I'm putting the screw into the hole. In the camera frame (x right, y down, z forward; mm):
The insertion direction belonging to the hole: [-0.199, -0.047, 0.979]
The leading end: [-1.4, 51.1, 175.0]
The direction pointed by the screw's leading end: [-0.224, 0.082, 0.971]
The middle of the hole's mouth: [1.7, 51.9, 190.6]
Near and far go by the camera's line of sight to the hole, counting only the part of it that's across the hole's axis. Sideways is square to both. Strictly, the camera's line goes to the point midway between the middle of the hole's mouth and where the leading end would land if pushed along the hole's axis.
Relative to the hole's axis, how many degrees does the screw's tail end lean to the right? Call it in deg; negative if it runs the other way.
5
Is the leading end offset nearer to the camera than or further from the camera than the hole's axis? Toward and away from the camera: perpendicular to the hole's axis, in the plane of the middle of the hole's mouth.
nearer
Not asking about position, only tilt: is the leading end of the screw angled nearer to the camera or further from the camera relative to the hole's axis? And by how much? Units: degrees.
6° further
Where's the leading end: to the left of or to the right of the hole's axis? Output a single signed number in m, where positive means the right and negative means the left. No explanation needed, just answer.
-0.0045
